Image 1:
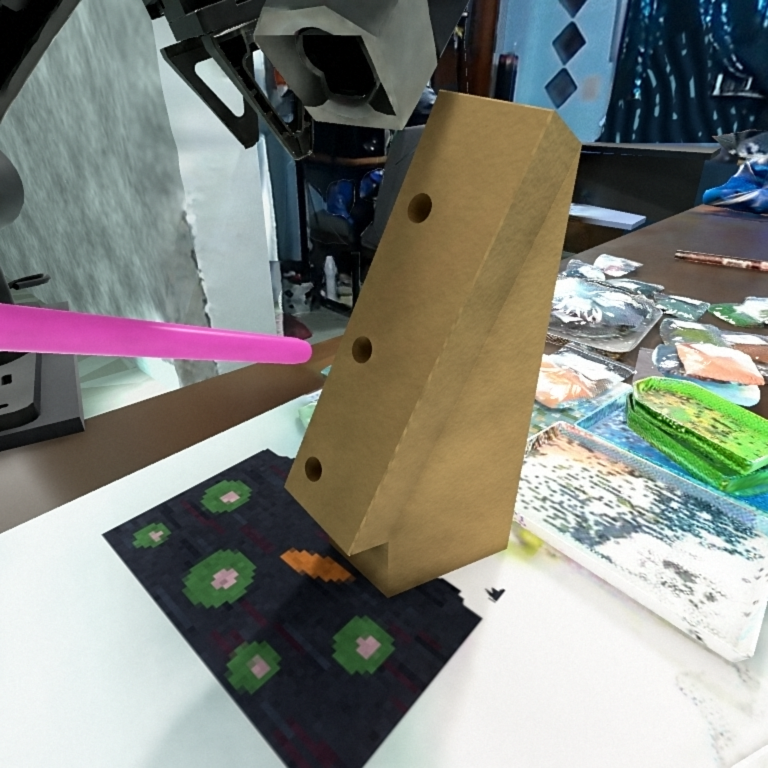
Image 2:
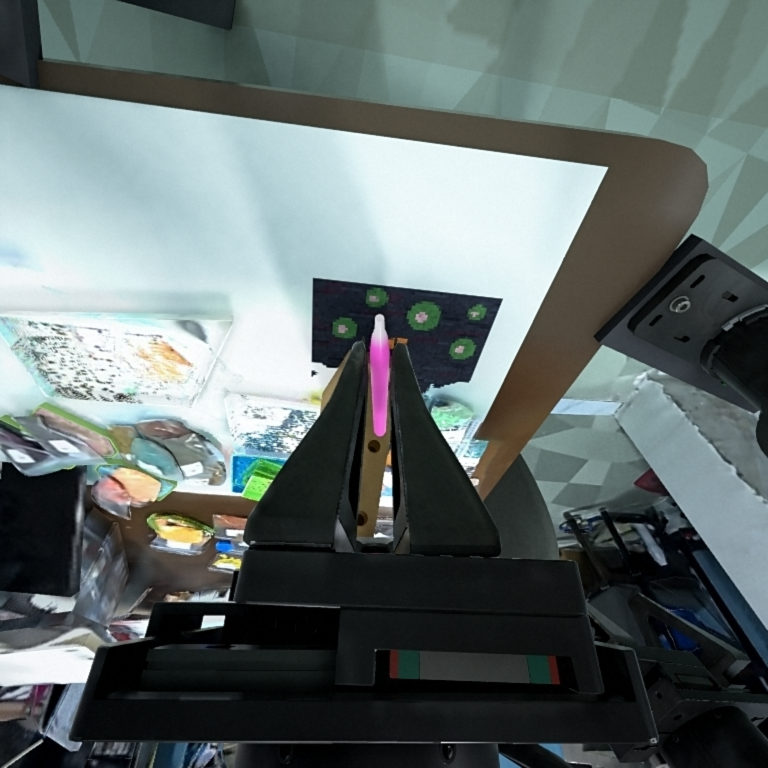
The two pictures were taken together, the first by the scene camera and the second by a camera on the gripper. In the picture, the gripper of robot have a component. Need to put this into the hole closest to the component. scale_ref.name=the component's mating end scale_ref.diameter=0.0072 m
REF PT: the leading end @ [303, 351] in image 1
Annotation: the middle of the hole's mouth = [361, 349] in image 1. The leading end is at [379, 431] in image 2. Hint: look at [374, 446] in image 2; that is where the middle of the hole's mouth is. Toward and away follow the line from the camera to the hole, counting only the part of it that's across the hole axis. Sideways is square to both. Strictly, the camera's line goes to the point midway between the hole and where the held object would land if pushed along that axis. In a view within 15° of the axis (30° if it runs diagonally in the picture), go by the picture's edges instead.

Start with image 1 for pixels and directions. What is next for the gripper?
Tilt the component's tail end 10° away from the camera, pivoting on its leading end. Move the component 2.4 mm up in the image. Then slide it straight in.
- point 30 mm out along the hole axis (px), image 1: [287, 341]
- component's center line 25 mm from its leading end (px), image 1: [236, 346]
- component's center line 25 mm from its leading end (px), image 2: [379, 418]
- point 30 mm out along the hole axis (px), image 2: [382, 432]
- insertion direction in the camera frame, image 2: [-0.18, 0.43, 0.89]
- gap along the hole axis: 24.0 mm
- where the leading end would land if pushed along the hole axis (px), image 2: [373, 442]
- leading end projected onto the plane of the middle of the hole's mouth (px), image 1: [360, 357]
